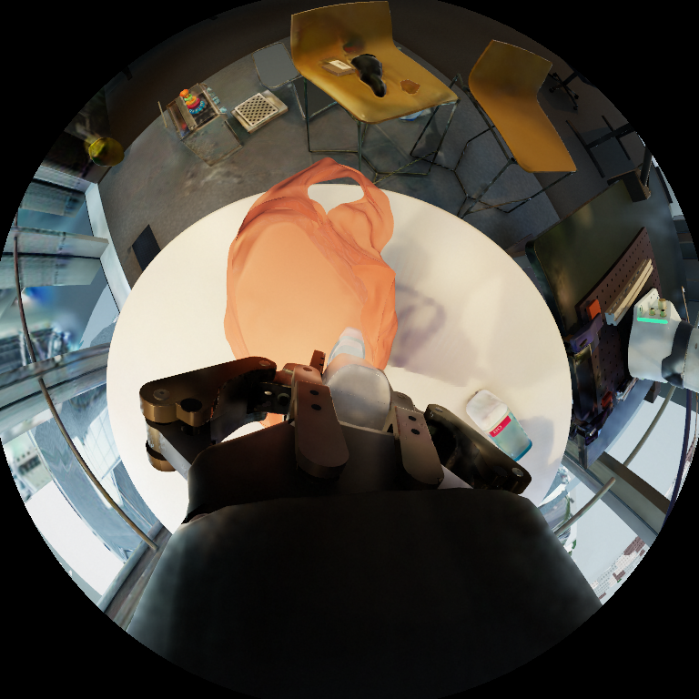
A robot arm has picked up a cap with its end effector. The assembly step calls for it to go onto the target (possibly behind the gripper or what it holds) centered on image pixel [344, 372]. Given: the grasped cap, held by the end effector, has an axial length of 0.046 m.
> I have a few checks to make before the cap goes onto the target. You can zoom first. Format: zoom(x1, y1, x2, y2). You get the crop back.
zoom(250, 310, 430, 490)
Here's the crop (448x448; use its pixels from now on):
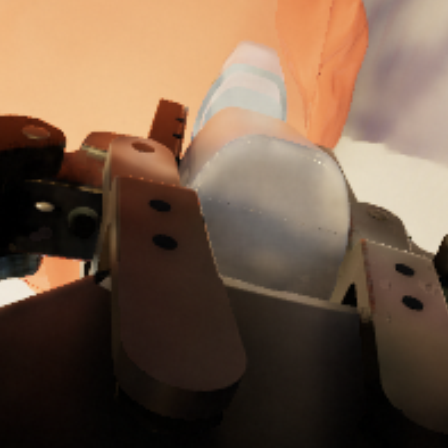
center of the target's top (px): (235, 154)
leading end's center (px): (231, 205)
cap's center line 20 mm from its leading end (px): (238, 230)
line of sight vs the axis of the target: 17°
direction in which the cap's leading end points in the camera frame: [-0.10, -0.08, 0.99]
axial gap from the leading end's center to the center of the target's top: 40.2 mm
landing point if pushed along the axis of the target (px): (237, 155)
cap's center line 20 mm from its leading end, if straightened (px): (227, 242)
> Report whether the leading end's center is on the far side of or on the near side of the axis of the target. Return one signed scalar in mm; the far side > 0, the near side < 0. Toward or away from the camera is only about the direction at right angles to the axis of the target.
+0.1
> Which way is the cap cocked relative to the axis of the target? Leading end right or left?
left
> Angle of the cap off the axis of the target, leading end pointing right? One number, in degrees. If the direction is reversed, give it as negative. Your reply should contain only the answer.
-6
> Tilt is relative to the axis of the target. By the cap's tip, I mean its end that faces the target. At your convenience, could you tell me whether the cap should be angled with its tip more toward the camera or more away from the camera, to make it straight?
Toward
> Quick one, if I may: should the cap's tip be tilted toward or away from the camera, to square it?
Toward
